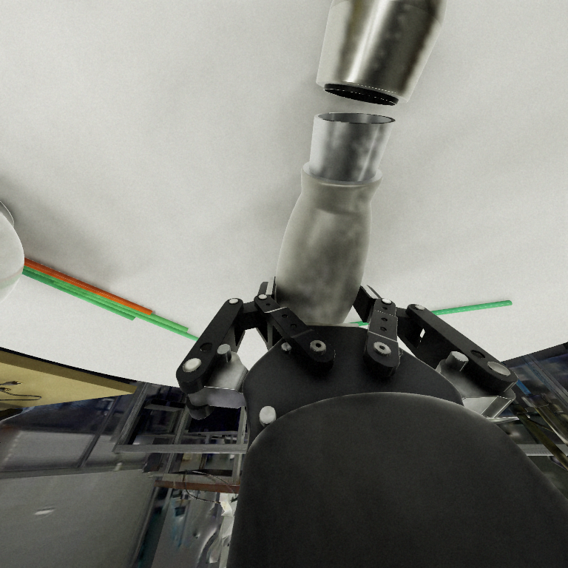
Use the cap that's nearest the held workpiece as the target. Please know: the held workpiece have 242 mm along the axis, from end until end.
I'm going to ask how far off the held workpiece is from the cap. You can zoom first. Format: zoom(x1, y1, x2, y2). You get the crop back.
zoom(170, 20, 490, 340)
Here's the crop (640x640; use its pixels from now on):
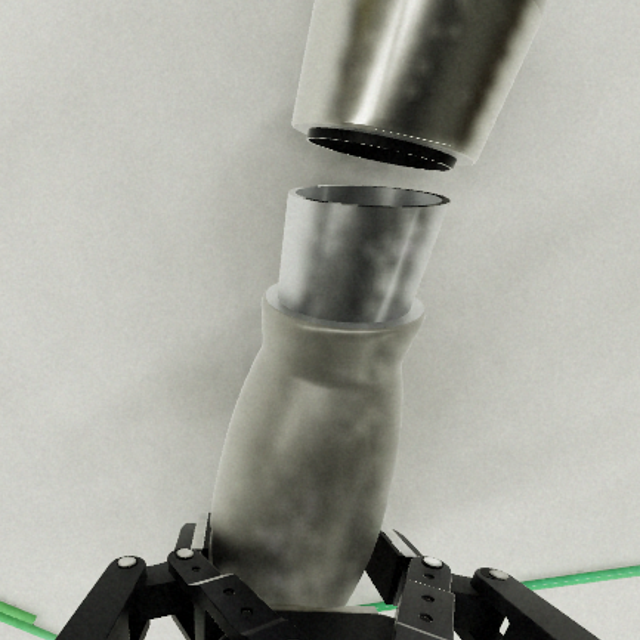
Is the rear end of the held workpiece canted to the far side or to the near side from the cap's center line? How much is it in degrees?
5.9° to the far side
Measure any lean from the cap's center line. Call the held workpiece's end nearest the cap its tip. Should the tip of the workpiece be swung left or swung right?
It should be swung right.
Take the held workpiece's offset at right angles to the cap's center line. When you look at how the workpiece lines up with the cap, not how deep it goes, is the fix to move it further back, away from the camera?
Yes
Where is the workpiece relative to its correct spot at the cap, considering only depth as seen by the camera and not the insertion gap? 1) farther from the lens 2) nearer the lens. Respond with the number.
2
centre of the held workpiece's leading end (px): (366, 194)
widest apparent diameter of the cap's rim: 145 px
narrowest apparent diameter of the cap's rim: 14 px
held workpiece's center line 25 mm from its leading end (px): (335, 327)
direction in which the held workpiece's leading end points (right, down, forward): [0.01, -0.65, -0.76]
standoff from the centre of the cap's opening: 7.0 mm
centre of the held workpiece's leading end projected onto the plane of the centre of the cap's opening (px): (382, 144)
